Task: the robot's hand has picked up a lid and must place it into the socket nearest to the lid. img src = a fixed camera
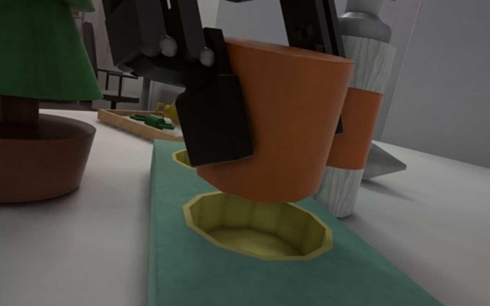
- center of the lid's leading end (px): (256, 169)
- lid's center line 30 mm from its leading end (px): (274, 81)
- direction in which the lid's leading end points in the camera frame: [-0.16, 0.91, 0.38]
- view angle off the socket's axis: 66.6°
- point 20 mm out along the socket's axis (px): (269, 161)
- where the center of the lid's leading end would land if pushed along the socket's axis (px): (248, 211)

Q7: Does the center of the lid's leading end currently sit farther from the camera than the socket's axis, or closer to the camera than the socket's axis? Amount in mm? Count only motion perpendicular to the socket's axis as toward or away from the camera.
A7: farther, 3.9 mm

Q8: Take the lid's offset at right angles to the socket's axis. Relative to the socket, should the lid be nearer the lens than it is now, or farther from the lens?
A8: Nearer

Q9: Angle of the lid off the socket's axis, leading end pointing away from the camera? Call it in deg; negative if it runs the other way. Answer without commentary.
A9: 10.2
